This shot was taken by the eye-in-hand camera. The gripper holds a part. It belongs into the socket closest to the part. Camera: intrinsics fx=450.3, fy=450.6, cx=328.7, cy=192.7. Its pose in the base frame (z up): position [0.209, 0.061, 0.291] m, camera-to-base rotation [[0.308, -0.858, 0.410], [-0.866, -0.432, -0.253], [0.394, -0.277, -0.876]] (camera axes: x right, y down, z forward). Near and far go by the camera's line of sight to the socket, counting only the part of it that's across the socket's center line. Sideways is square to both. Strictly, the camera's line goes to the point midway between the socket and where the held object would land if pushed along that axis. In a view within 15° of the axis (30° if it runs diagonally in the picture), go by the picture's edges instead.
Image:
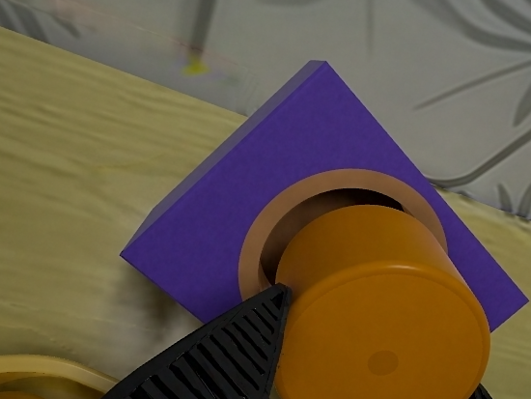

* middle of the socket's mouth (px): [346, 272]
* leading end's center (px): [361, 281]
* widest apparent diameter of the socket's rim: 175 px
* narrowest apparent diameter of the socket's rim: 155 px
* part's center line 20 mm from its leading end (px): [371, 320]
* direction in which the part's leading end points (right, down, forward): [-0.08, -0.35, 0.93]
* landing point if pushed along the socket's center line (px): [358, 275]
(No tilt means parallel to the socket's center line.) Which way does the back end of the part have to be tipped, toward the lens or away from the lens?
Toward the lens
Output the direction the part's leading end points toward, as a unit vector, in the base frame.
[0.66, -0.01, -0.75]
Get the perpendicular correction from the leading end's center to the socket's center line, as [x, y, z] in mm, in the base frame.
[-0.5, 4.2, -0.3]
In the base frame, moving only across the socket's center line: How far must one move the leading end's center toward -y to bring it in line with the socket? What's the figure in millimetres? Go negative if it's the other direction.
-4.2
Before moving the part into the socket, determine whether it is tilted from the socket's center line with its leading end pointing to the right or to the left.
right
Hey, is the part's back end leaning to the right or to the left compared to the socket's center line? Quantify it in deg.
5 degrees left
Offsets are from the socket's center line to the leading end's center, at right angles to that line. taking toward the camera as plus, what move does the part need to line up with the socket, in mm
+2.9 mm
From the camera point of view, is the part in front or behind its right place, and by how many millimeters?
Behind, 2.9 mm
